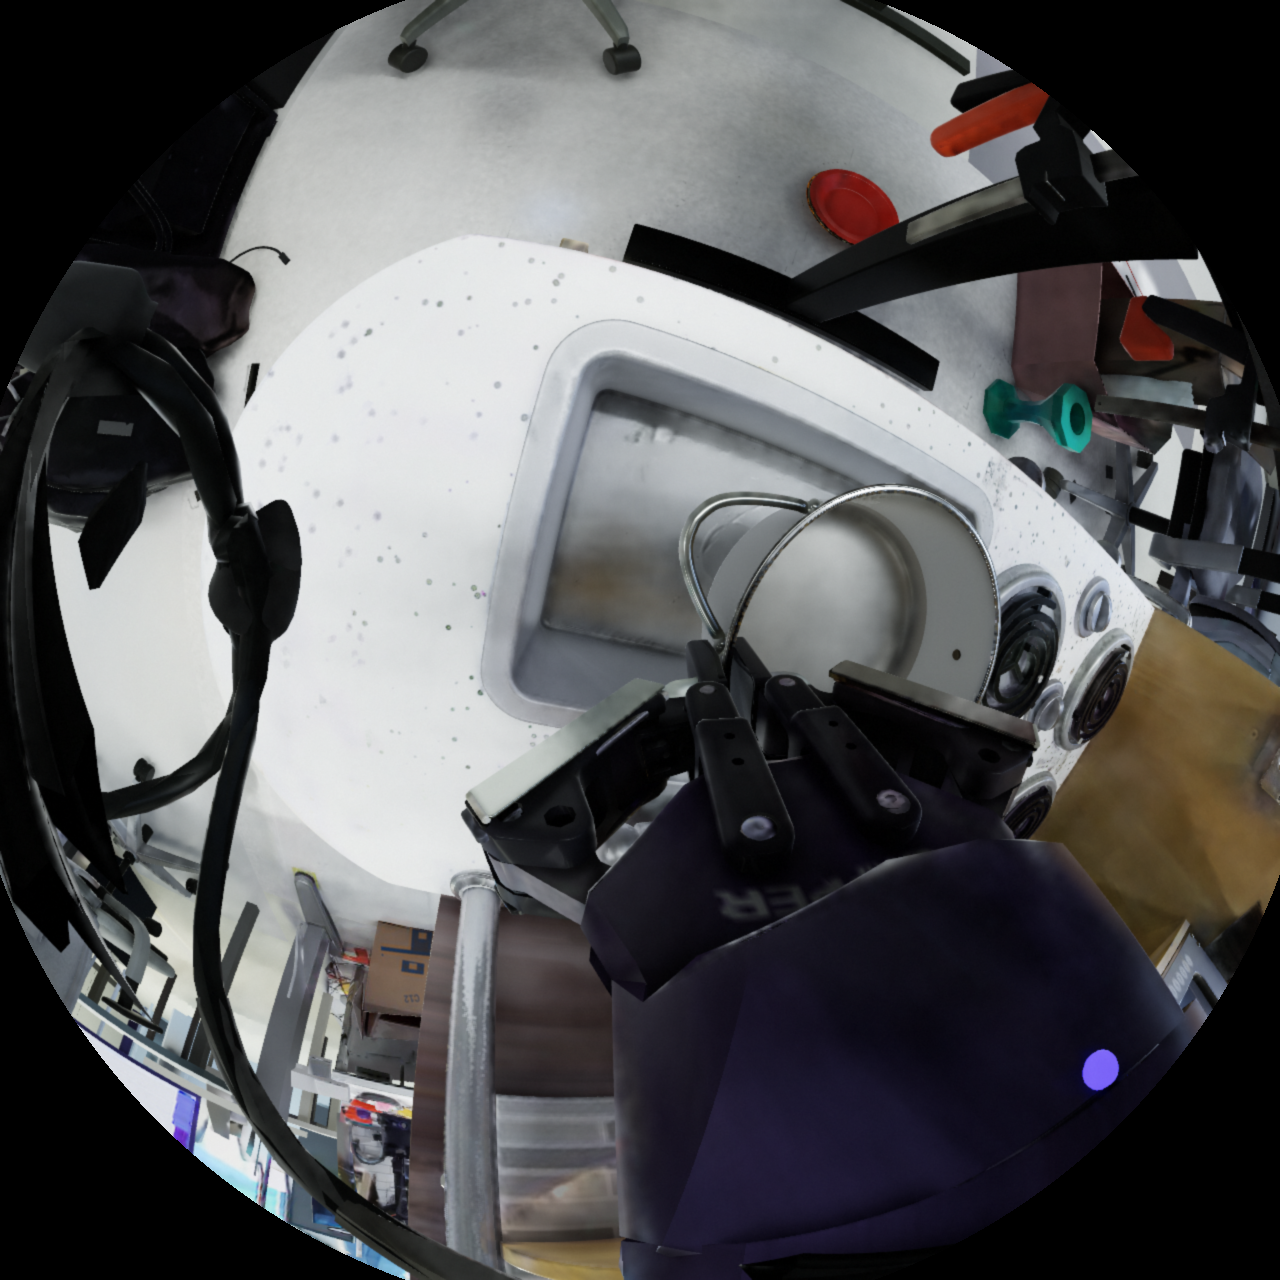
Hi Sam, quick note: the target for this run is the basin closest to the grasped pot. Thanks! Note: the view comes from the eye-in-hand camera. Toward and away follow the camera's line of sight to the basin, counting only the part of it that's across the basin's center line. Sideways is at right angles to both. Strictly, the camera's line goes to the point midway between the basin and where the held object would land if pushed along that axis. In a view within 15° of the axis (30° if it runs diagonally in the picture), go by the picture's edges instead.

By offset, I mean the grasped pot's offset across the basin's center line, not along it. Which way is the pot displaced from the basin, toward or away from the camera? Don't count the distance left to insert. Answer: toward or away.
away

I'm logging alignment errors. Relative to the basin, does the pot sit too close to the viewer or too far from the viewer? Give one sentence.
It sits too far from the viewer.

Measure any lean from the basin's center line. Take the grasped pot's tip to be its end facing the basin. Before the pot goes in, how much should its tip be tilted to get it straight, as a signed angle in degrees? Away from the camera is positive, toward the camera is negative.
-5.8°

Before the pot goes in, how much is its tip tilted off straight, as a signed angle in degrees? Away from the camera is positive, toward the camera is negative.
+5.8°

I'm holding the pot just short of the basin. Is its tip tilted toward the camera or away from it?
Away from the camera.

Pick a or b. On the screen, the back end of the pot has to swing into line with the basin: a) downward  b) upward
a

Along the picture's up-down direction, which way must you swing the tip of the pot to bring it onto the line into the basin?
Upward
